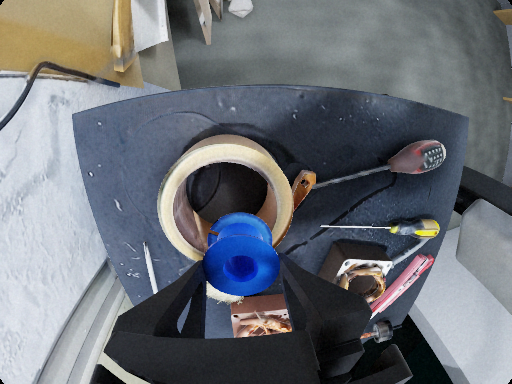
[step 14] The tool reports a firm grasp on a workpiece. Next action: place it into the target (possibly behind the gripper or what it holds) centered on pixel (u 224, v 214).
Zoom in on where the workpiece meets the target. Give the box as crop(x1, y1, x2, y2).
crop(120, 90, 370, 340)
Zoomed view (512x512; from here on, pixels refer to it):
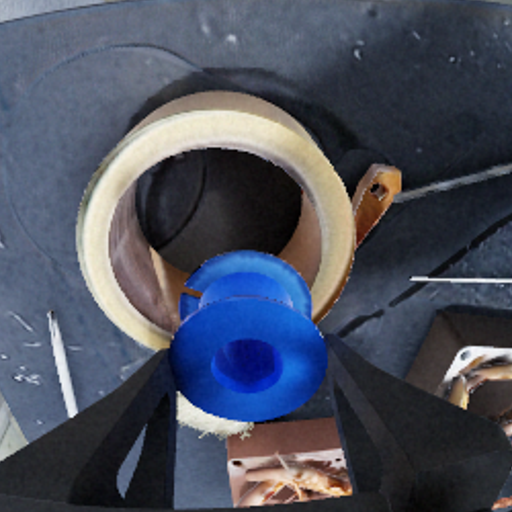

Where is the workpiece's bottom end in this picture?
(245, 310)

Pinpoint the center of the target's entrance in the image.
(213, 255)

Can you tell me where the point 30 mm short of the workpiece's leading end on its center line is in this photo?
(246, 359)

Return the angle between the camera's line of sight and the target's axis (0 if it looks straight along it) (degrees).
28°

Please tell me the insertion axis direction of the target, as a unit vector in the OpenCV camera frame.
[-0.09, -0.37, 0.92]

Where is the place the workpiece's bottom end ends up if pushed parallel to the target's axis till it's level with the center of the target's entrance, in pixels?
(245, 304)

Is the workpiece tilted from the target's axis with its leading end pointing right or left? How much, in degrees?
right, 1°

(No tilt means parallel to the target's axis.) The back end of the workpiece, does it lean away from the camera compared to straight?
No

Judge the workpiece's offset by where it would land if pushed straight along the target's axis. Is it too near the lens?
No

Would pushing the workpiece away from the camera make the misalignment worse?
Yes

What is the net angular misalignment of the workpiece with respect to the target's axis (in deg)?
3°
